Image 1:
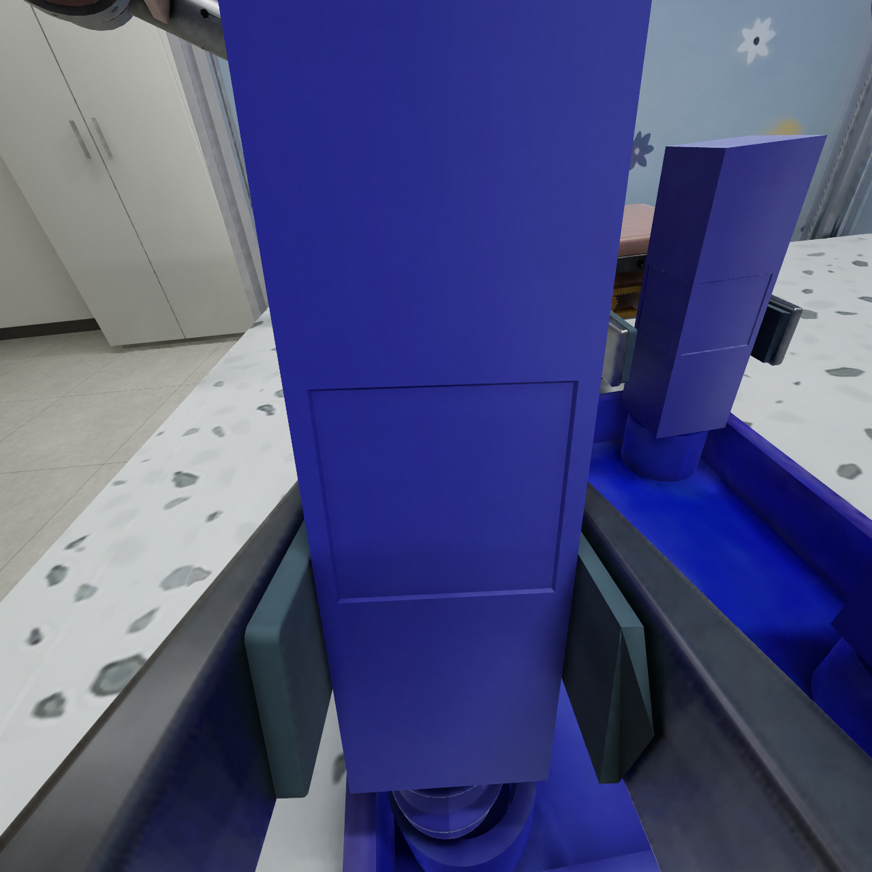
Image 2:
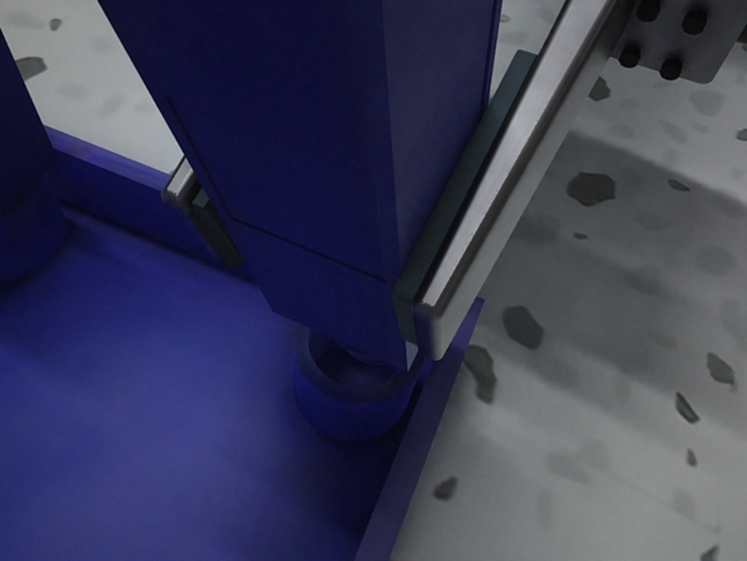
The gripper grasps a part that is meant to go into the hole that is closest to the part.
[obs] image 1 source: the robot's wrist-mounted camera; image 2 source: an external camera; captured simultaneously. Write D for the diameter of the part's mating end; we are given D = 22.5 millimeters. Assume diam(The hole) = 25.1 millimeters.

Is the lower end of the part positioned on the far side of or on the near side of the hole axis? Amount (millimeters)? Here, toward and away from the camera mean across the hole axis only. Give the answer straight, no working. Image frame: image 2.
far side, 3 mm
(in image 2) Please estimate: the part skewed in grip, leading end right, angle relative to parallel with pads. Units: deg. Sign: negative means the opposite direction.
0.0
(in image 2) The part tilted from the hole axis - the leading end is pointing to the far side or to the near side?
far side
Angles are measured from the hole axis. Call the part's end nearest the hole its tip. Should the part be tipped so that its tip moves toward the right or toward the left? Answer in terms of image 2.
Its tip should move toward the left.
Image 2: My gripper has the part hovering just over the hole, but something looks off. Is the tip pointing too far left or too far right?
Too far right.
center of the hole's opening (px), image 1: (459, 762)
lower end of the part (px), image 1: (444, 778)
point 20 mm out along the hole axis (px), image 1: (452, 723)
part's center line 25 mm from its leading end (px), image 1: (443, 695)
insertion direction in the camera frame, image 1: [0.10, 0.81, 0.58]
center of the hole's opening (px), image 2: (359, 339)
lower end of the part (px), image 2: (379, 324)
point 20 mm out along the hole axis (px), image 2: (367, 295)
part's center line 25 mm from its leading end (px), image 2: (372, 279)
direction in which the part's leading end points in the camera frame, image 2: [0.07, 0.43, 0.90]
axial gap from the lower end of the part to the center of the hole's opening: 4 mm
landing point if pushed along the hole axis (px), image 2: (377, 333)
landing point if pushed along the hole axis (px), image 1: (446, 785)
